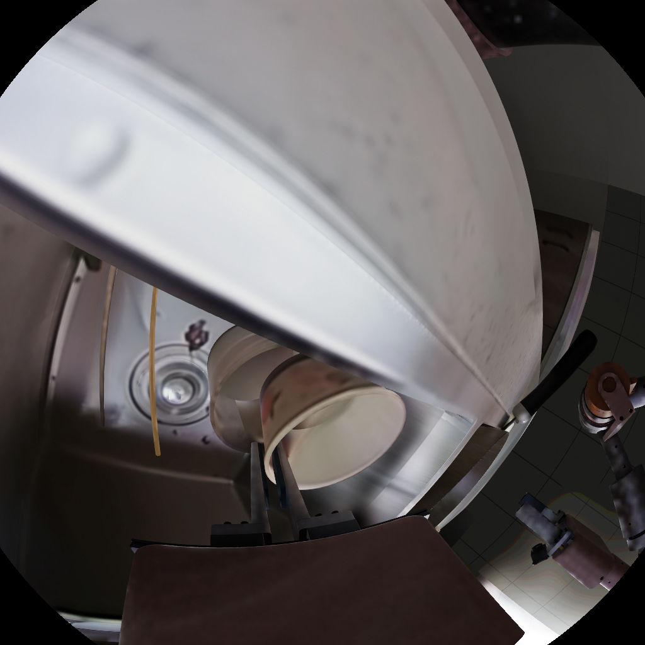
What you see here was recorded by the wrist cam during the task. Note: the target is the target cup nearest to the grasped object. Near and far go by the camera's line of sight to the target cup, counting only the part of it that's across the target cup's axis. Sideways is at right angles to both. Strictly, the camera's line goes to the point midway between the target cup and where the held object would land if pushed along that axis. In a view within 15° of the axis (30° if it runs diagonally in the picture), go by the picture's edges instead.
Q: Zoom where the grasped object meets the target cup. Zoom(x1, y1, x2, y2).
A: zoom(150, 200, 480, 530)
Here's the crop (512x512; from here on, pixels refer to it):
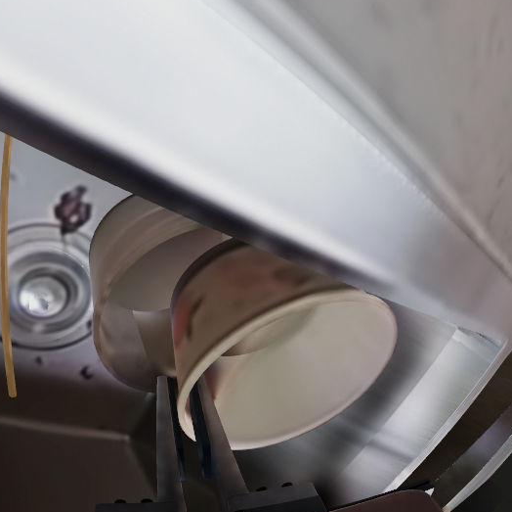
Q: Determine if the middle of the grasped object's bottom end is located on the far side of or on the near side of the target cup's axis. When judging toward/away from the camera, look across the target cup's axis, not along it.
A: near side
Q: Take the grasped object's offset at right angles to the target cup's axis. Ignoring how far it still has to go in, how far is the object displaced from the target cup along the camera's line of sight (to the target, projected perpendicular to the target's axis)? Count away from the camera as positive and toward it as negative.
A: -3.5 mm
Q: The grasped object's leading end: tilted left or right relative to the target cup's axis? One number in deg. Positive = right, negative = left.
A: 10
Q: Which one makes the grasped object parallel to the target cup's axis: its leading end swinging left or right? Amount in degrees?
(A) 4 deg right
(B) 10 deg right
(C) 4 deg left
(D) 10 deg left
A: D
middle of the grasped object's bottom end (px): [248, 297]
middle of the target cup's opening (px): [201, 318]
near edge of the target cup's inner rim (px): [146, 252]
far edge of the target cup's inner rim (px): [241, 363]
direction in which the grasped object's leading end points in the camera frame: [-0.38, -0.46, 0.80]
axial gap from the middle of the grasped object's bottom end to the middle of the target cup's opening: 12.6 mm
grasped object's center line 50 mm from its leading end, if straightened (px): [297, 353]
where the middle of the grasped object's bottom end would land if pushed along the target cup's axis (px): [237, 285]
